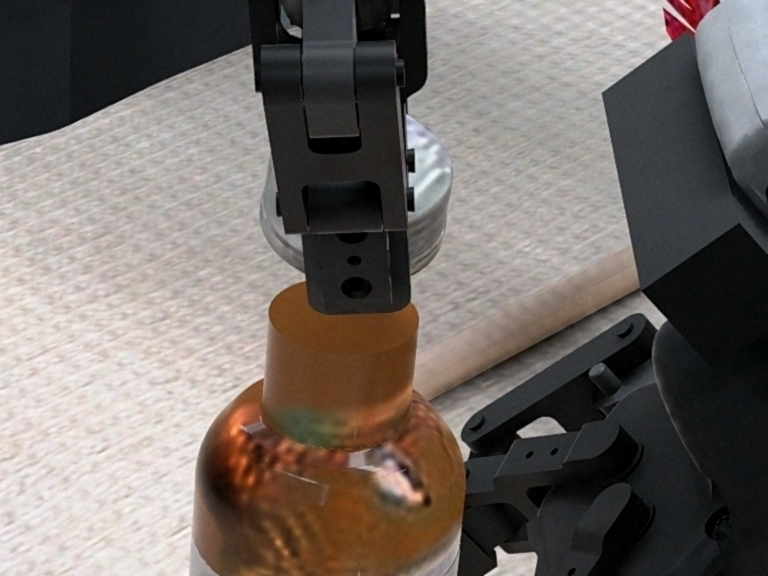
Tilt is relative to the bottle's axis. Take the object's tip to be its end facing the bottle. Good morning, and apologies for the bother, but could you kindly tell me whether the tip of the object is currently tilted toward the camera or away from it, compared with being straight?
Away
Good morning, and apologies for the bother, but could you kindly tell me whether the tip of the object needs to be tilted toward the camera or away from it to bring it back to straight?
Toward
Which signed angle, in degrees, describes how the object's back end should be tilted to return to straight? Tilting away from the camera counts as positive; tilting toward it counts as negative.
+14°
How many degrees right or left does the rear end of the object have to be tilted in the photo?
4° left.
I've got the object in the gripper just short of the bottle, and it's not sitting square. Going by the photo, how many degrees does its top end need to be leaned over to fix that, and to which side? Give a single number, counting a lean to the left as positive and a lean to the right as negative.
4°
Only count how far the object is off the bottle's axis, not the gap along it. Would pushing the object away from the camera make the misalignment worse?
No
